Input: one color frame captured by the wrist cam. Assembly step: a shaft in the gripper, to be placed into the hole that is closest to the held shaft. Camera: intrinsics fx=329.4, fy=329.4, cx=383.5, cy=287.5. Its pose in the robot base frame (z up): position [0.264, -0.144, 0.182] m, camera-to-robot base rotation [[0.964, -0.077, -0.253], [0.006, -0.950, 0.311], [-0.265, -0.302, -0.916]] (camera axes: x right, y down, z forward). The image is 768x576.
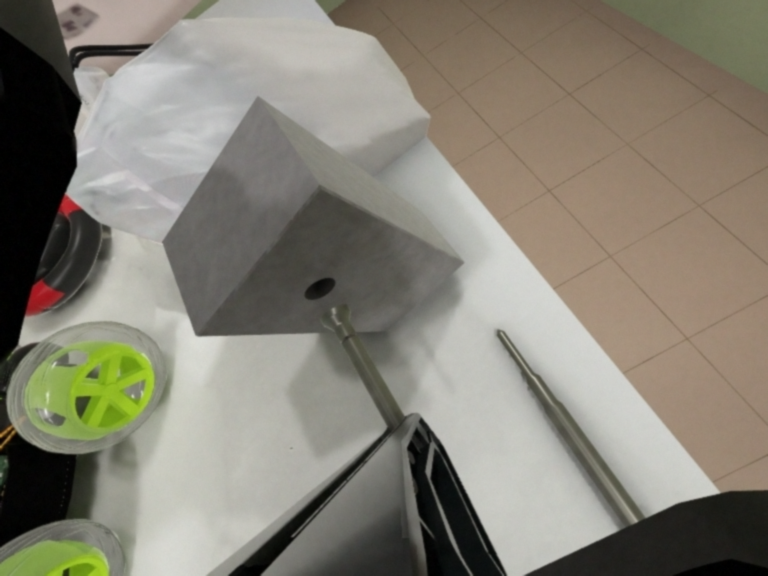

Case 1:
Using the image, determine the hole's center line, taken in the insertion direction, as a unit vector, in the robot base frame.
[-0.54, 0.84, 0.00]
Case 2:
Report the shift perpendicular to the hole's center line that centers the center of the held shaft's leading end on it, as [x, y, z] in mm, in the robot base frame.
[0.0, 0.0, 0.1]
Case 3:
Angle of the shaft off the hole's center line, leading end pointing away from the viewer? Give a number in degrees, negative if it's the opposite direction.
-7
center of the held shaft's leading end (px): [333, 311]
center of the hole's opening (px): [320, 289]
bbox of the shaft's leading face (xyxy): [319, 302, 347, 320]
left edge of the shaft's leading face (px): [319, 319]
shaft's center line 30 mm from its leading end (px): [380, 393]
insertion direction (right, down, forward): [-0.52, -0.76, 0.40]
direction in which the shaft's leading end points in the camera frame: [-0.52, -0.81, 0.28]
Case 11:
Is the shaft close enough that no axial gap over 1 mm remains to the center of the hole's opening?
no
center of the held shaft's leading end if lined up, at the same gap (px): [333, 311]
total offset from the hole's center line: 0.1 mm
